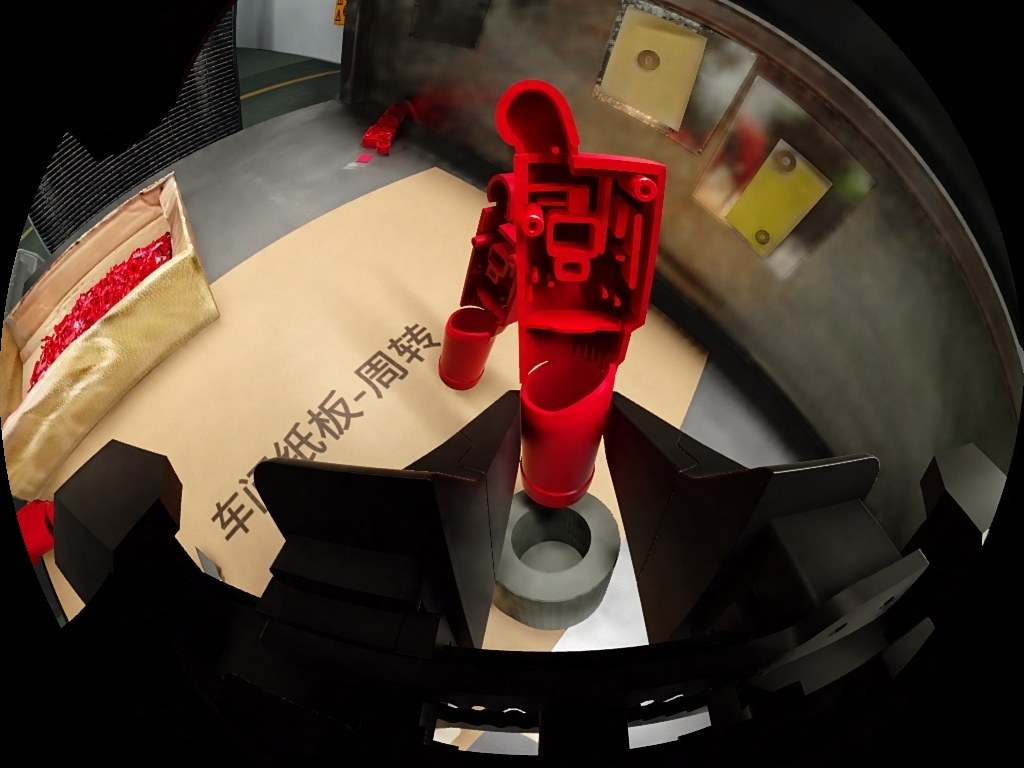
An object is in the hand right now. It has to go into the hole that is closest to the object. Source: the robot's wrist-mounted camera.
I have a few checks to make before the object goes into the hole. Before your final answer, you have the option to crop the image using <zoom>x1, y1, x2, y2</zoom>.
<zoom>320, 190, 770, 640</zoom>
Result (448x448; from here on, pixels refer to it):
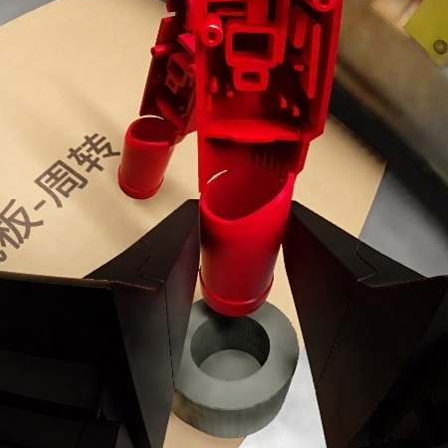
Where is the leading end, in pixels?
(235,287)
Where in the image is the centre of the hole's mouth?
(230,345)
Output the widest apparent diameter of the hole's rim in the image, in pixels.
80 px
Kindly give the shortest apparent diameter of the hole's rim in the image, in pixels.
67 px
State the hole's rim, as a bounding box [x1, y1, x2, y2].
[190, 313, 270, 380]
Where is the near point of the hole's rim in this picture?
(229,381)
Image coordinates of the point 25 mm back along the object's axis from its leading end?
(239,244)
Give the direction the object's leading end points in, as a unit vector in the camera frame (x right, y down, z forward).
[0.03, 0.75, 0.66]
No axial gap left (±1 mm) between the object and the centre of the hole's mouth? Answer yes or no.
no
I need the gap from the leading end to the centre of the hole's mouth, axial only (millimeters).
10.9 mm
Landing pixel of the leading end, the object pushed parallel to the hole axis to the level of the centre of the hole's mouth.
(235,304)
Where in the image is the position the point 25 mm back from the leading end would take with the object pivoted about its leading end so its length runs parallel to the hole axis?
(234,239)
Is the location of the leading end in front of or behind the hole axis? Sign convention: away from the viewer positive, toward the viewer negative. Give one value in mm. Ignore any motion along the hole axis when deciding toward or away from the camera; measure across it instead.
19.3
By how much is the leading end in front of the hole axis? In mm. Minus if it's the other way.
-19.3
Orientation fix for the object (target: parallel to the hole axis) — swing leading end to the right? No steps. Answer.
yes
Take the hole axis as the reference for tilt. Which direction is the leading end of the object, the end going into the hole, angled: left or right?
left
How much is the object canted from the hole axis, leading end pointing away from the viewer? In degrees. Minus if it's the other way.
6
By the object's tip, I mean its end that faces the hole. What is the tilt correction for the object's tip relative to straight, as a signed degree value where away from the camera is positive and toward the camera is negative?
-6°
